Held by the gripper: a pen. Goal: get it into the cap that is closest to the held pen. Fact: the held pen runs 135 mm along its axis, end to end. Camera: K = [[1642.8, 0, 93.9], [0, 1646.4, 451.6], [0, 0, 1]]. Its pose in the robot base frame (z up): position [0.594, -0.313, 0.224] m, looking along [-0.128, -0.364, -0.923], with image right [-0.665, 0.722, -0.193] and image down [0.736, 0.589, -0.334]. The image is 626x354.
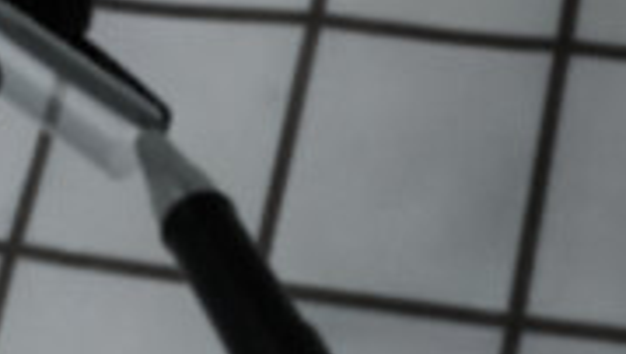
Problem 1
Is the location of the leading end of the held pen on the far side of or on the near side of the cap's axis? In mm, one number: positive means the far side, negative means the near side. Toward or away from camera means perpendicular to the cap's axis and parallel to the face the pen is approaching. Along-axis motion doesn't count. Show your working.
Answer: Leading end at (148, 140), cap at (135, 144)
Gap along the axis ≈ 4.0 mm
Pushed straight in, it lands at (122, 121)
Its miss has a component of 24.1 px to the near side
Scale that way ≈ 4.01 px/mm
Offset = 24.1 / 4.01 = 6.0 mm
Answer: -6.0
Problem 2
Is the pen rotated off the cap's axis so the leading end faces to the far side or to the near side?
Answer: far side
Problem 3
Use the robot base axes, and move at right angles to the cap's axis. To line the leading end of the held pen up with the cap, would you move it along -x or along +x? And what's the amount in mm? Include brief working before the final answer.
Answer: Move toward the bottom of the picture ≈ 1.3 mm, along [0.95, 0.00, -0.31]
Move to the far side ≈ 6.0 mm, along [-0.31, 0.01, -0.95]
x: 1.3 × 0.95 + 6.0 × -0.31 = -0.6 mm
Answer: -x, 0.6 mm
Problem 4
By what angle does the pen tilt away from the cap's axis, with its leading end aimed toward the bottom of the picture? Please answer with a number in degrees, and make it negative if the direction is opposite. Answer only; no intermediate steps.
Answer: -16
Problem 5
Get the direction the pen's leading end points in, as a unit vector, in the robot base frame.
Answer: [-0.38, -0.88, -0.30]
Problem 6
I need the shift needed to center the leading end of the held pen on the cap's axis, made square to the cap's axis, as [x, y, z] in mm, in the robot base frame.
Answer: [-0.7, 0.0, -6.1]
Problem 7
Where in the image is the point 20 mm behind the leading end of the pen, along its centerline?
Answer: (213, 249)
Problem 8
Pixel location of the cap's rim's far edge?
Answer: (149, 154)
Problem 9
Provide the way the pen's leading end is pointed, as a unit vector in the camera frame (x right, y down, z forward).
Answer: [-0.32, -0.69, 0.64]
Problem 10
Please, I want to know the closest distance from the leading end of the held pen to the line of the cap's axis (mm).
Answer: 6.1 mm
